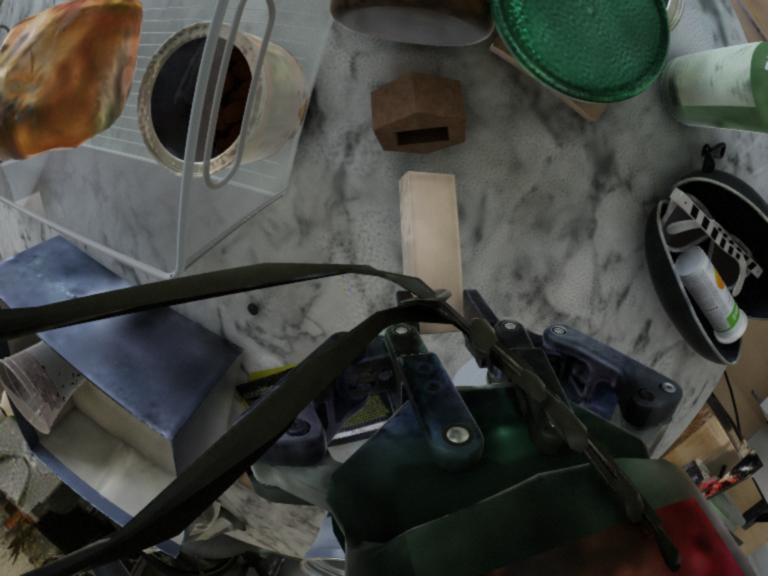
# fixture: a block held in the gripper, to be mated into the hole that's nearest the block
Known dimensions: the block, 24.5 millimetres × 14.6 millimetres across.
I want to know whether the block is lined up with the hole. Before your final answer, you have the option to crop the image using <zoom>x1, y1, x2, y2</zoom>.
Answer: <zoom>260, 80, 530, 350</zoom>
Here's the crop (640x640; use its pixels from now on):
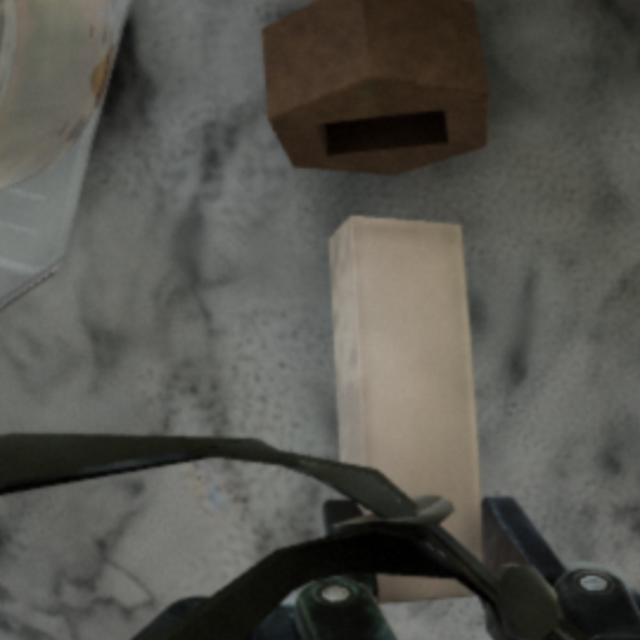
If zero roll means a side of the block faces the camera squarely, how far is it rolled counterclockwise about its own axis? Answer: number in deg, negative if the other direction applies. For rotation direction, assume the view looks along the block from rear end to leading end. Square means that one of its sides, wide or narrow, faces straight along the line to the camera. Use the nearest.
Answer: -23
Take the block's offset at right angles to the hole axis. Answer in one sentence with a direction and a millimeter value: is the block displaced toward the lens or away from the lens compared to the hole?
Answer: It is displaced 3.0 mm away from the lens.
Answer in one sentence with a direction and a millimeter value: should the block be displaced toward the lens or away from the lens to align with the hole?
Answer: It should be displaced 3.0 mm toward the lens.
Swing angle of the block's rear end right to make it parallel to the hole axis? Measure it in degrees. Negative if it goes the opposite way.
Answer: 1
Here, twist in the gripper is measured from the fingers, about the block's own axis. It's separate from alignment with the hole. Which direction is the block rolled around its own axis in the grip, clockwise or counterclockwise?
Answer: Clockwise
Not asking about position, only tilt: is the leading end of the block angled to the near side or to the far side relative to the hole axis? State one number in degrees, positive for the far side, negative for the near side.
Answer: 1
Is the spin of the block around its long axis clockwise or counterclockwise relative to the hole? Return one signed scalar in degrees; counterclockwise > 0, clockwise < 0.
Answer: -26
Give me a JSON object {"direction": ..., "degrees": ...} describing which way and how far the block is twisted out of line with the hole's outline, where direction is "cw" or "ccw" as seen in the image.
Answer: {"direction": "cw", "degrees": 26}
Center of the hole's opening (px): (384, 133)
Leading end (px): (394, 230)
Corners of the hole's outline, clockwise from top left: (314, 124), (446, 109), (448, 142), (327, 156)
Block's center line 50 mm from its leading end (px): (409, 470)
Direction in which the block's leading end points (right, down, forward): [-0.04, -1.00, 0.04]
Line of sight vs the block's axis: 71°
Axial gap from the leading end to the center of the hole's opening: 21.3 mm
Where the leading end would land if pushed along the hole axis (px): (384, 139)
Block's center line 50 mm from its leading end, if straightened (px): (414, 470)
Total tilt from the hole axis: 2°
